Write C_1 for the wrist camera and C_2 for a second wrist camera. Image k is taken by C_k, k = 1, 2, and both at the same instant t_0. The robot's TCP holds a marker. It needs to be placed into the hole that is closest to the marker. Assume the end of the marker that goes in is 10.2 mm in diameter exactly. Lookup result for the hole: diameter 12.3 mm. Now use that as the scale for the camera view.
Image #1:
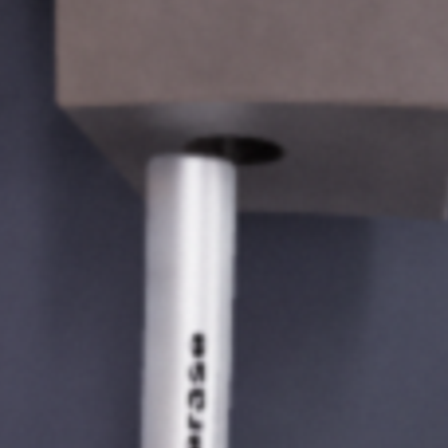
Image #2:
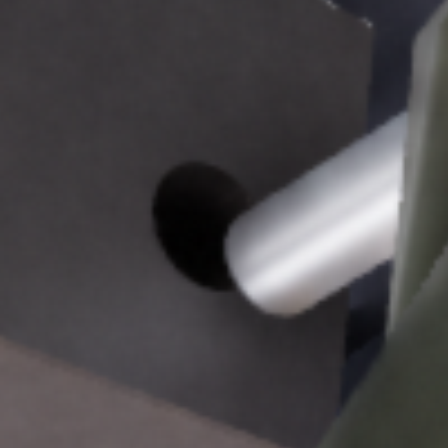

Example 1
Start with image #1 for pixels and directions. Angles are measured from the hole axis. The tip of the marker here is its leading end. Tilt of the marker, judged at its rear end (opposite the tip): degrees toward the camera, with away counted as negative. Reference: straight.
-7°
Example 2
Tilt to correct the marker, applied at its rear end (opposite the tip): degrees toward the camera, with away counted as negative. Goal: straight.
7°
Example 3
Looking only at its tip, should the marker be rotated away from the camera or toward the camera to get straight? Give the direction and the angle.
Away from the camera, 7°
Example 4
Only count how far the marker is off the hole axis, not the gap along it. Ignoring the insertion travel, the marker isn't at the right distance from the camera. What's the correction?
Move it farther from the camera.
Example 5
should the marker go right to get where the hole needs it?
yes
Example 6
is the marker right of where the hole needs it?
no
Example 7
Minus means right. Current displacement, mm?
5.1 mm
